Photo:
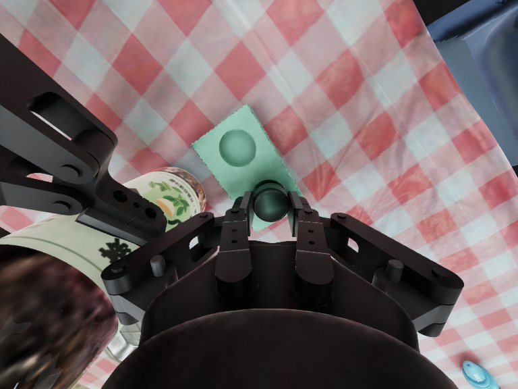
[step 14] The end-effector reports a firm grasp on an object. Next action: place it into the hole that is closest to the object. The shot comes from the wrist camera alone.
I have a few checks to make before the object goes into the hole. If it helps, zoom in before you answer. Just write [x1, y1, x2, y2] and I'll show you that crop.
[210, 150, 310, 250]
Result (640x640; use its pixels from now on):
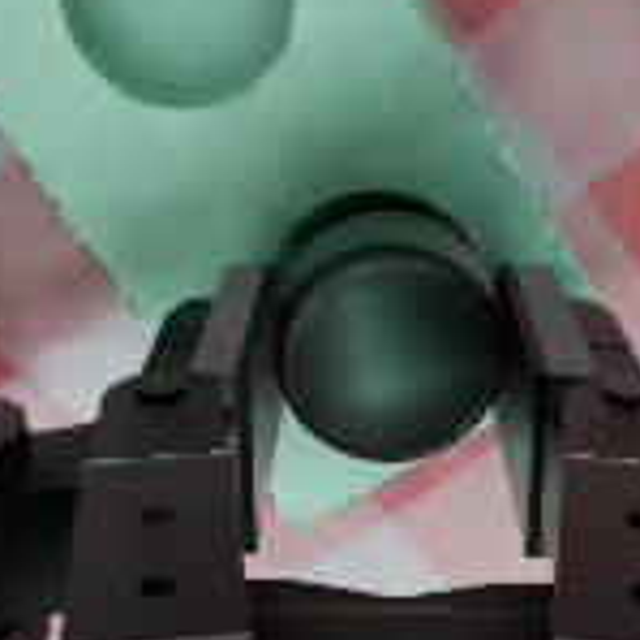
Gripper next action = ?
Swing the object's back end 5 degrees away from the viewer, pivoting on its leading end. Shift the object 1.7 mm to the left and 1.9 mm toward the viewer. Then guide it straight in.
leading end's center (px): (388, 316)
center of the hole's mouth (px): (376, 295)
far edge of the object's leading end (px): (388, 415)
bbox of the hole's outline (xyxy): [267, 190, 485, 392]
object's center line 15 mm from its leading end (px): (389, 354)
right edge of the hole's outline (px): (485, 294)
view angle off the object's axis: 19 degrees
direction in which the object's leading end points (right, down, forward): [0.05, -0.30, 0.95]
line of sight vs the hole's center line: 23 degrees
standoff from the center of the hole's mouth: 3.0 mm
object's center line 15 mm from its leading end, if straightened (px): (389, 363)
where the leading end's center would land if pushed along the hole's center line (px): (388, 307)
